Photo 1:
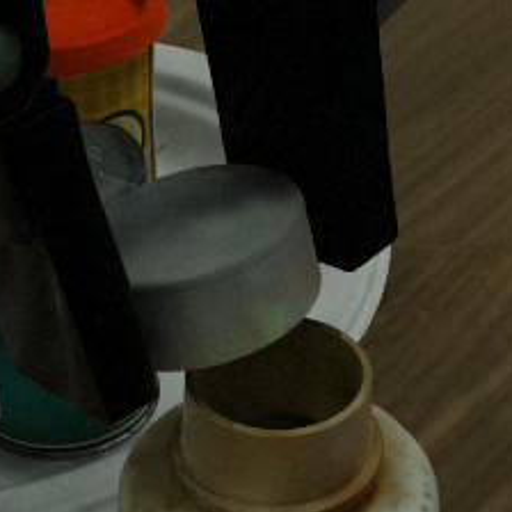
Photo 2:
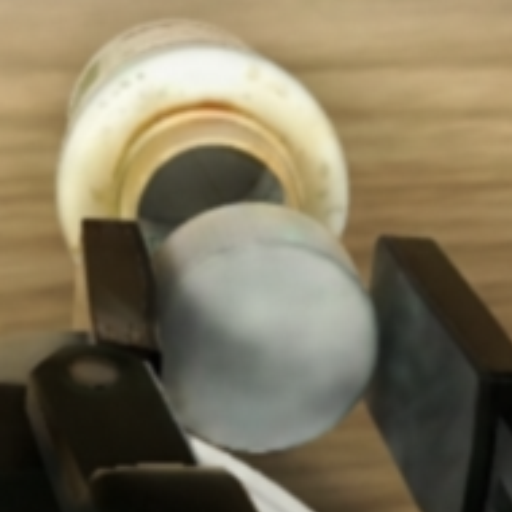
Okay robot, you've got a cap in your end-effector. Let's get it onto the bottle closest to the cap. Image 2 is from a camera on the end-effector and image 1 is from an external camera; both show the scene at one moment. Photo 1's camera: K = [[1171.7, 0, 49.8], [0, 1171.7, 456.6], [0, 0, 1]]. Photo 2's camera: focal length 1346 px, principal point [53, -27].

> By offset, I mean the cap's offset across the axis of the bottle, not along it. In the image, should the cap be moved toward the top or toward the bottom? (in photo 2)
Top
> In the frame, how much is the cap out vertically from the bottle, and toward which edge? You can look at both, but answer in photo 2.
9 mm, toward the bottom edge
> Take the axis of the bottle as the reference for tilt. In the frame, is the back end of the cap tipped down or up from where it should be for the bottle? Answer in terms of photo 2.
down
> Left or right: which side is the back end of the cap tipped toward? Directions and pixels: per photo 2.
Right
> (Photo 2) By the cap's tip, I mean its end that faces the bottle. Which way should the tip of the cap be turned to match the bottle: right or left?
Right
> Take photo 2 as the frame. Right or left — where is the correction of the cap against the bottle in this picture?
Left
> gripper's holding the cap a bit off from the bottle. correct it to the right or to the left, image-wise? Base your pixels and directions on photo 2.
to the left
